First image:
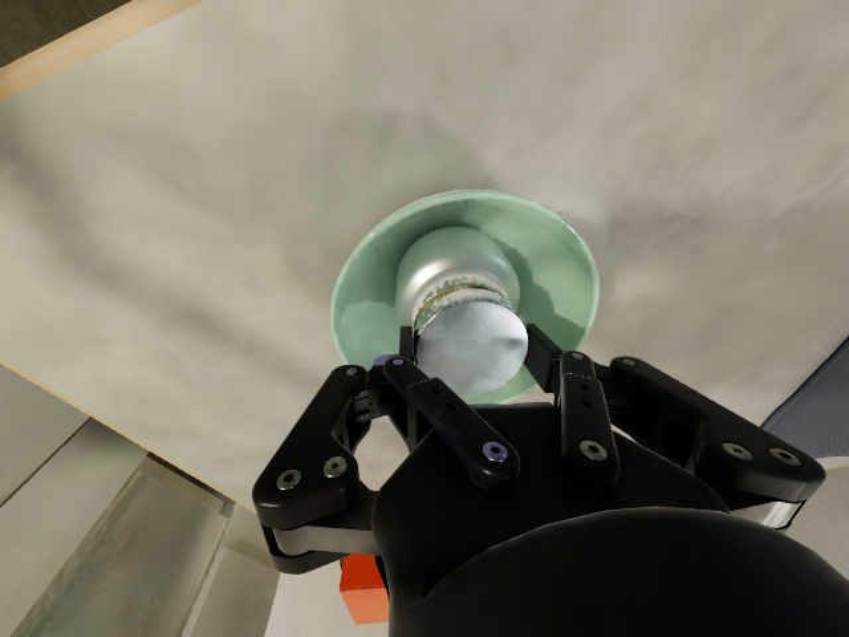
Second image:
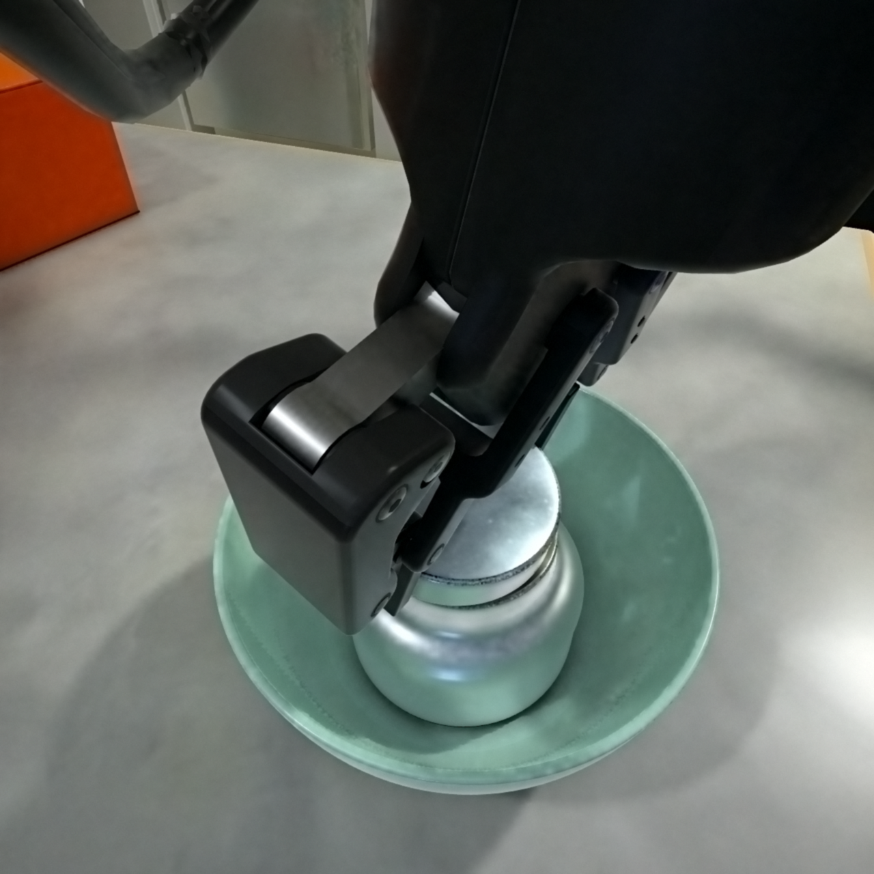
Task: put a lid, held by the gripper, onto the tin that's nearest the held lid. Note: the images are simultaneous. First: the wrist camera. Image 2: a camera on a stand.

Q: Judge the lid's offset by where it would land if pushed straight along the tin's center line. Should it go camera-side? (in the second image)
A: Yes.
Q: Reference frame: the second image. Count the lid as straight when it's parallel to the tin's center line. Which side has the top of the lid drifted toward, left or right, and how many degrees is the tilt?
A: Right, 7°
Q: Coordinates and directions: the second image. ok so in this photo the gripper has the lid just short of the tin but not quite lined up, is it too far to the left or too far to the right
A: too far to the left
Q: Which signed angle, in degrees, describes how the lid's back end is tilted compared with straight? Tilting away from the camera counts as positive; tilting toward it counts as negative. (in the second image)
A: -5°
